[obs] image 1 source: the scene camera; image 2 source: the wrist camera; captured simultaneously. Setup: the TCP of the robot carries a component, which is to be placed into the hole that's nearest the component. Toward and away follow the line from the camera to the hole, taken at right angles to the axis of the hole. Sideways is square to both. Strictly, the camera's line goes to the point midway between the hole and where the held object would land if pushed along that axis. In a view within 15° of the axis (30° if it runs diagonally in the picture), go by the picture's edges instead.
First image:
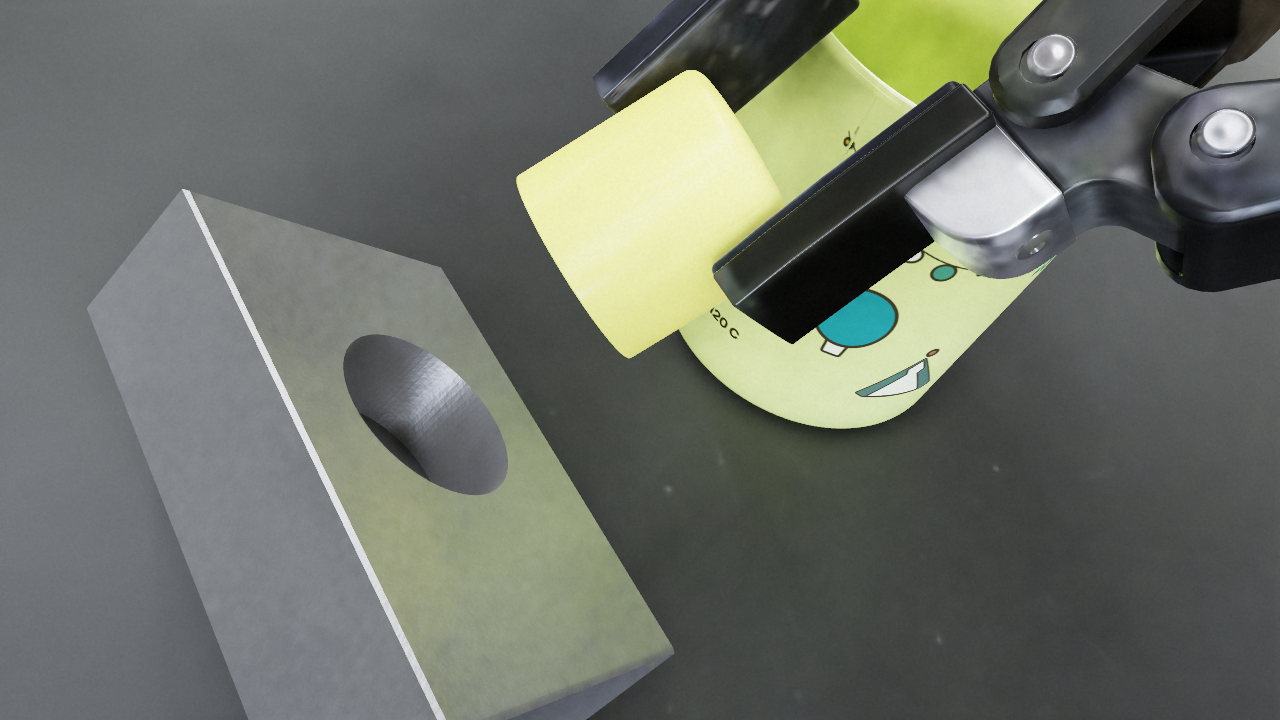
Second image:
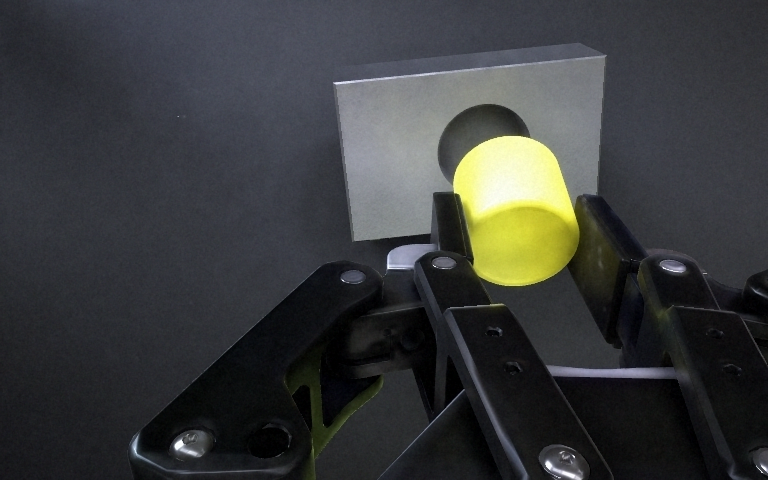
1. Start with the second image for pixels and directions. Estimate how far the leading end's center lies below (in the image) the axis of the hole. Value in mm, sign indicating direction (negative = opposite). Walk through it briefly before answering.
Leading end at (506,181), hole at (484,150)
Gap along the axis ≈ 34.3 mm
Pushed straight in, it lands at (482,146)
Its miss has a component of 4.4 px up in the image
Scale that way ≈ 2.83 px/mm
Offset = 4.4 / 2.83 = 1.6 mm
Answer: -1.6

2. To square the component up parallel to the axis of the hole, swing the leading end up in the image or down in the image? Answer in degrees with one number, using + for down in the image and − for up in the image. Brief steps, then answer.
Leading end at (506,181)
20 mm back along its center line: (515,224)
If it were straight, that would be at (523,207)
The difference has a component of 17.6 px down in the image
At about 3.47 px/mm, that's 17.6 / 3.47 = 5.1 mm
Its tail end leans asin(5.1 / 20) = 15° that way, so its leading end points up in the image
Answer: 15

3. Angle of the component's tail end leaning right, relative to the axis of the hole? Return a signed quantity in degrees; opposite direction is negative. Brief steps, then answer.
Leading end at (506,181)
20 mm back along its center line: (515,224)
If it were straight, that would be at (523,207)
The difference has a component of 6.0 px left
At about 3.71 px/mm, that's 6.0 / 3.71 = 1.6 mm
Its tail end leans asin(1.6 / 20) = 5° that way, so its leading end points right
Answer: -5
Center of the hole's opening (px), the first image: (430,411)
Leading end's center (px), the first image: (575,268)
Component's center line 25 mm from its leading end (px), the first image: (723,176)
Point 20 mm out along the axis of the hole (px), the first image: (514,330)
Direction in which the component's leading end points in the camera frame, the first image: [-0.85, 0.51, 0.11]
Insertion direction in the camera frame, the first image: [-0.71, 0.64, 0.30]
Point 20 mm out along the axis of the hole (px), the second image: (497,170)
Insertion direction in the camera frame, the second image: [-0.06, -0.43, 0.90]
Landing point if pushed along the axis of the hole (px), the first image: (425,414)

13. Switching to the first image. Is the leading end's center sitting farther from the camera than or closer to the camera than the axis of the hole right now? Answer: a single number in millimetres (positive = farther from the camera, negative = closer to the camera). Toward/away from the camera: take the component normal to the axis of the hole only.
-1.7

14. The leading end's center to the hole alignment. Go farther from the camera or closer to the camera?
Farther

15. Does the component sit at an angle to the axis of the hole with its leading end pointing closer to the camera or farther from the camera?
Closer

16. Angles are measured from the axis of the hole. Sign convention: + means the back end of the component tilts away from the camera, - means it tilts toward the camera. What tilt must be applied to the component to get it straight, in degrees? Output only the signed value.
-9
